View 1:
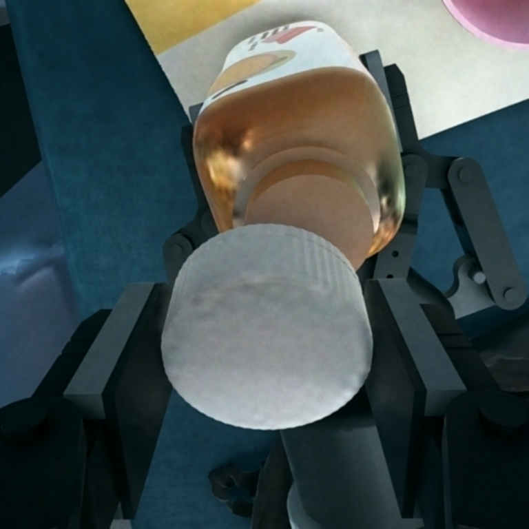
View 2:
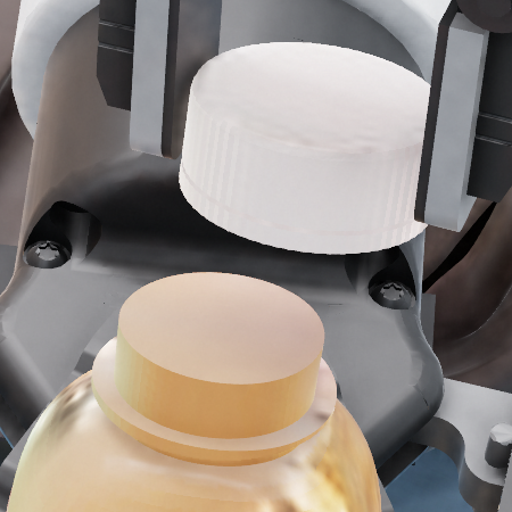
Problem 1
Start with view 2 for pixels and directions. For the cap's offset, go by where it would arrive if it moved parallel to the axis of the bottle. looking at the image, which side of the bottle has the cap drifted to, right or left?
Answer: right
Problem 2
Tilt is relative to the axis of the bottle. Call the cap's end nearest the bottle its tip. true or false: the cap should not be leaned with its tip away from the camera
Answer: false
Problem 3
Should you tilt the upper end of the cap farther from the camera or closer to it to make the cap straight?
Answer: closer
